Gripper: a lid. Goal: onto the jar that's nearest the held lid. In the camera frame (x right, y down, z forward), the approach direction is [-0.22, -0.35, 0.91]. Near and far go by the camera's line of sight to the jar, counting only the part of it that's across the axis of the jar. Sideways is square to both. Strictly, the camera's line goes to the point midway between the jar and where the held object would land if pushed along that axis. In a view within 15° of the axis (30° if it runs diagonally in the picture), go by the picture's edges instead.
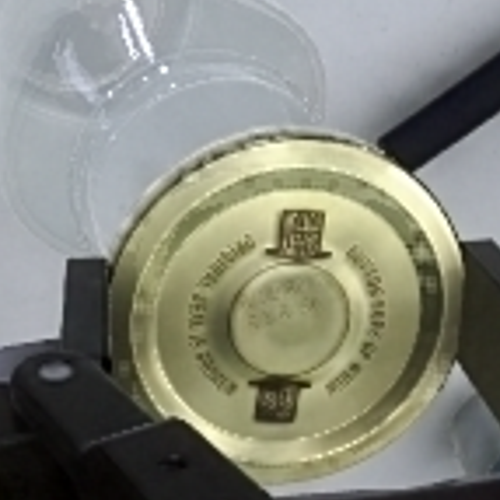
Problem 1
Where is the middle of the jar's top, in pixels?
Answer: x=216, y=203
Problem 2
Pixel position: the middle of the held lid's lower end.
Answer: x=280, y=301
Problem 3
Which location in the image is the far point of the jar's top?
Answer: x=276, y=290
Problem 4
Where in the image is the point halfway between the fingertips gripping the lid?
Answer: x=279, y=285
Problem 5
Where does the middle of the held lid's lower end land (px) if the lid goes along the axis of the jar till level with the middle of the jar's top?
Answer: x=212, y=203
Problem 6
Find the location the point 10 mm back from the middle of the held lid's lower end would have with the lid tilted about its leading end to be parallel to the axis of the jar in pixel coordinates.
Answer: x=301, y=332
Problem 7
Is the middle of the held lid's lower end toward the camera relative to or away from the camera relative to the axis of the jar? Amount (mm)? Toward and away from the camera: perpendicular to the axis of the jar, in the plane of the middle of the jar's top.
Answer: Toward, 0.6 mm
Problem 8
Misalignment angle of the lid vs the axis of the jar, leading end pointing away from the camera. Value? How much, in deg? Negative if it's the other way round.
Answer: +17
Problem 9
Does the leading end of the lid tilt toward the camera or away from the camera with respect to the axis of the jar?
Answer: Away
